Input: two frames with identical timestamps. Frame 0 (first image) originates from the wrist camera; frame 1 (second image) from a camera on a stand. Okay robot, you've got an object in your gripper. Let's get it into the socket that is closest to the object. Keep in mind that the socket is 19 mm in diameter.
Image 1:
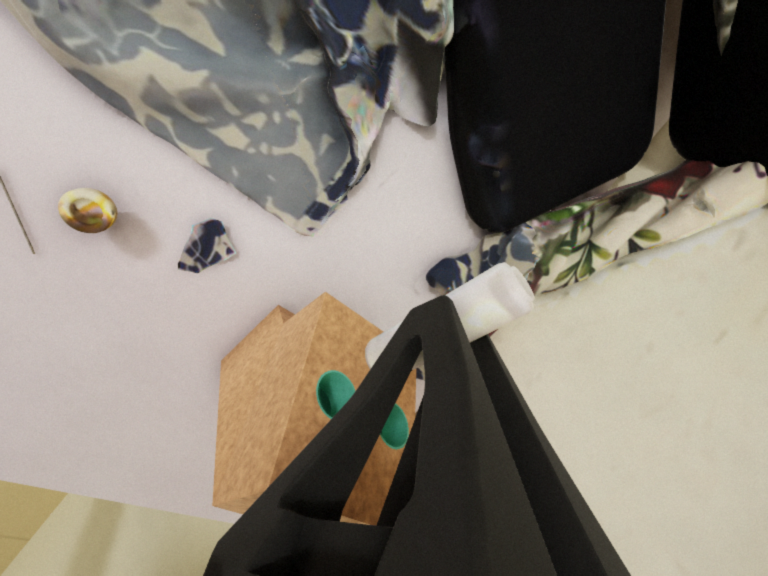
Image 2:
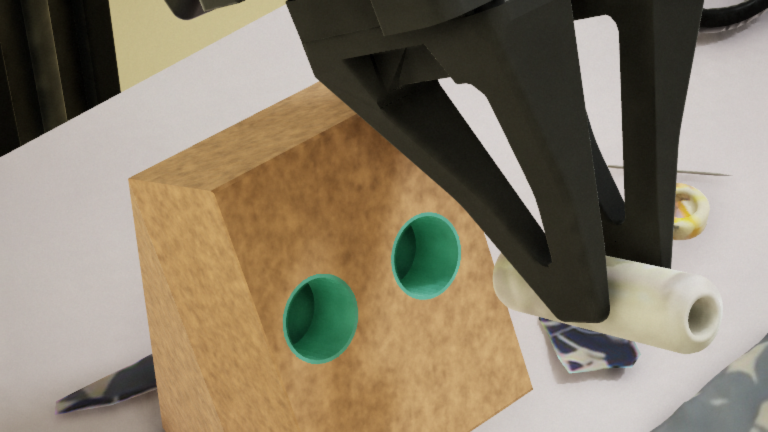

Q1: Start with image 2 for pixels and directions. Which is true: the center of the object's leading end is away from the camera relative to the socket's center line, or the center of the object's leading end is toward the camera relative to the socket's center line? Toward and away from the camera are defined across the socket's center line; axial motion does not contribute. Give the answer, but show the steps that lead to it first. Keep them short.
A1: Image 2: leading end at (514, 273), socket at (426, 256)
Image 1: leading end at (377, 361), socket at (337, 395)
Let g be the gap along the axis, d the offset away from image 2's camera, and s the offset downward in image 2
s ≈ 0.4 mm
In image 2 it looks 20.1 mm out along the axis: 0.62 g + 0.79 d = 20.1
In image 1 it looks 17.5 mm out along the axis: 0.67 g - 0.17 d + 0.72 s = 17.5
Solving: g = 26.8 mm, d = 4.4 mm
Answer: away
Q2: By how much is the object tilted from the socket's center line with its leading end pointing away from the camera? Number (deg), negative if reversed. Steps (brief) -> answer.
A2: Leading end at (514, 273)
50 mm back along its center line: (673, 310)
If it were straight, that would be at (672, 301)
The difference has a component of 2.2 px away from the camera
At about 3.45 px/mm, that's 2.2 / 3.45 = 0.6 mm
Its back end leans asin(0.6 / 50) = 1° that way, so its leading end points toward the camera
Answer: -1
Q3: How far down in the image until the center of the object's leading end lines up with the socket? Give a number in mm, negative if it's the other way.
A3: -0.4
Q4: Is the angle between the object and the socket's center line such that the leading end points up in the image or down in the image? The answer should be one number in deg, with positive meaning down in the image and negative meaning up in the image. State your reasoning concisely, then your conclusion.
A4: Leading end at (514, 273)
50 mm back along its center line: (673, 310)
If it were straight, that would be at (672, 301)
The difference has a component of 9.1 px down in the image
At about 4.91 px/mm, that's 9.1 / 4.91 = 1.9 mm
Its back end leans asin(1.9 / 50) = 2° that way, so its leading end points up in the image
Answer: -2
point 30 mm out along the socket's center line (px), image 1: (389, 370)
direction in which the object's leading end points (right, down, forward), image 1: [-0.71, 0.49, 0.51]
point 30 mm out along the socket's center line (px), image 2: (508, 270)
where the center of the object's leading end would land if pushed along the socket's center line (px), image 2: (441, 260)
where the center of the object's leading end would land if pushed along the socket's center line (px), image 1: (332, 385)
